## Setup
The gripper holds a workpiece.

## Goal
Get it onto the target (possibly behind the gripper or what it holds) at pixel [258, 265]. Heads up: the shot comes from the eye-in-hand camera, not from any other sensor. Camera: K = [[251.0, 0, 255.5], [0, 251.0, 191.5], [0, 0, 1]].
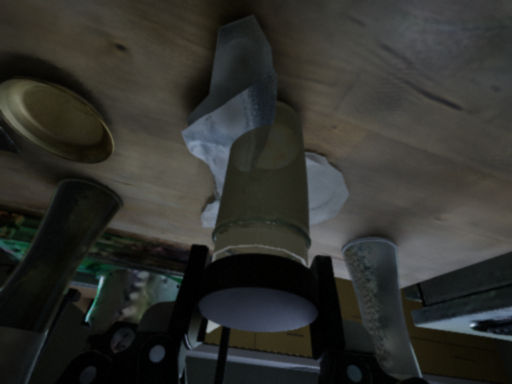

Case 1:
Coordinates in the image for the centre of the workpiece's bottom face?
[258, 282]
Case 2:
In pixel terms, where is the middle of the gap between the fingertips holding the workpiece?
[260, 255]
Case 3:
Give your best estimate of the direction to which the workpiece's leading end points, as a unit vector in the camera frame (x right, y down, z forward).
[0.06, -0.70, 0.71]
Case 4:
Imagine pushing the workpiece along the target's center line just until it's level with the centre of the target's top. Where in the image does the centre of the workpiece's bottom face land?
[260, 266]
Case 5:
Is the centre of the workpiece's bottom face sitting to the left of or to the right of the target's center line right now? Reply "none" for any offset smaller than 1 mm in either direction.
none
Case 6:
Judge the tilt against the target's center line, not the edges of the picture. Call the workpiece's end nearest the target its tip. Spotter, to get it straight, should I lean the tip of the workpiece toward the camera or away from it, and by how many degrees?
Toward the camera, 8°
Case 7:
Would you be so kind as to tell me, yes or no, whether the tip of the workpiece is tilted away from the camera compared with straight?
Yes
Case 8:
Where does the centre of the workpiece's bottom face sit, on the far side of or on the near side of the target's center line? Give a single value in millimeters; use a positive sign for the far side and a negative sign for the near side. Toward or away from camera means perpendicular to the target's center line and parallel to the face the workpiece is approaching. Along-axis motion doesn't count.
0
